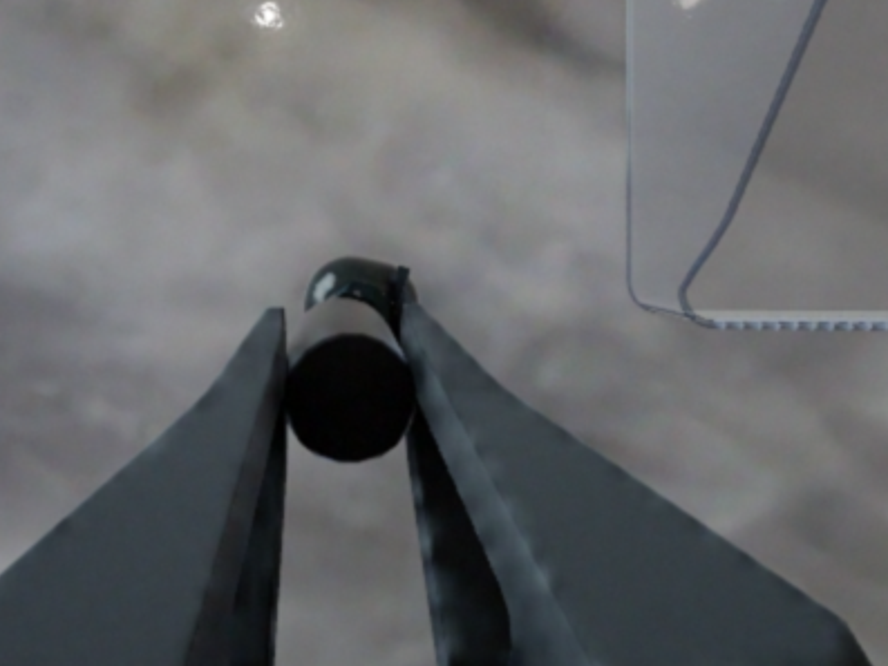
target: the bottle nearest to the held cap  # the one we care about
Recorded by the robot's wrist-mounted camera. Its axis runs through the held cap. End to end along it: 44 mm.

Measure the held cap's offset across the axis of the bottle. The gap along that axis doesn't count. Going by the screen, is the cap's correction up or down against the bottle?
The correction is up on the screen.
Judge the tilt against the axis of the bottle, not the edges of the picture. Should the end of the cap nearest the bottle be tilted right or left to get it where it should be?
right
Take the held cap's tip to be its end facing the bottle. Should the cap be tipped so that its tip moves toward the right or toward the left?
Its tip should move toward the right.
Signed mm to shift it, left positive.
-1.4 mm
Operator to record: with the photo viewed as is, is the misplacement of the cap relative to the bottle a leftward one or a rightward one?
Leftward
